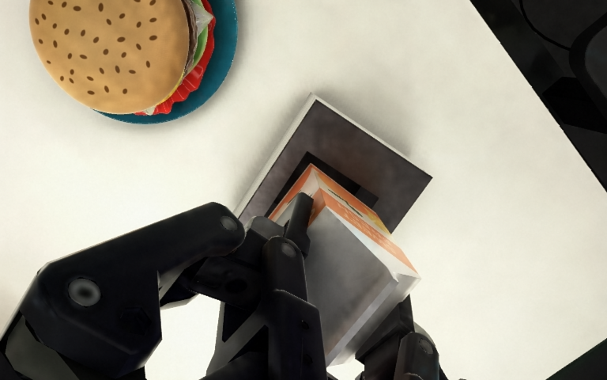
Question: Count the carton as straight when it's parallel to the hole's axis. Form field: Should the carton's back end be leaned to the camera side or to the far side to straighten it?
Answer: The back end should be leaned 2° to the far side.

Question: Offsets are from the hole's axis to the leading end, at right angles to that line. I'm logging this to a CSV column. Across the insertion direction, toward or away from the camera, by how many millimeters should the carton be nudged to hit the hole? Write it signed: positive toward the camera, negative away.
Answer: 3.4

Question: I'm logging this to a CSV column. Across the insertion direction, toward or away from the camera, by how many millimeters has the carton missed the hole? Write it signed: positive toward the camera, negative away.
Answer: -3.4

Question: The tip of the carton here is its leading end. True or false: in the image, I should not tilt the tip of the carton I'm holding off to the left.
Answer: True

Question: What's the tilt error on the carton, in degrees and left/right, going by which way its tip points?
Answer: 2° left

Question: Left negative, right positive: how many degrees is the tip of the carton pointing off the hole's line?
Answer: -2°

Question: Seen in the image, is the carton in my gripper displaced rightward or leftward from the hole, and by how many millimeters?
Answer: Leftward, 1.6 mm

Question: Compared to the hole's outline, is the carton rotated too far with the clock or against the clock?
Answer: with

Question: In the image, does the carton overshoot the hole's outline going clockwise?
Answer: Yes.

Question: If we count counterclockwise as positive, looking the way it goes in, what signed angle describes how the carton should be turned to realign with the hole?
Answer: 5°
